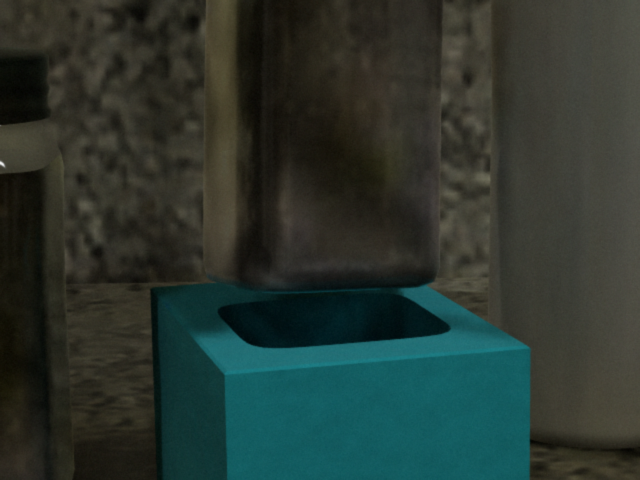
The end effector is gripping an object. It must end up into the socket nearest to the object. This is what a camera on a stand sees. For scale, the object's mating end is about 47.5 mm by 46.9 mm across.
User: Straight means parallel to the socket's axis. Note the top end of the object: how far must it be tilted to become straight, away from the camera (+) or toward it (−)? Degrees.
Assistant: -7°
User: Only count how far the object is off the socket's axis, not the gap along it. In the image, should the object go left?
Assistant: No
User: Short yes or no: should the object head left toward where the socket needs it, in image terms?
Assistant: No
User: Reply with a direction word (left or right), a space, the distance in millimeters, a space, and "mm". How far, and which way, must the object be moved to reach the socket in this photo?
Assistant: right 3 mm
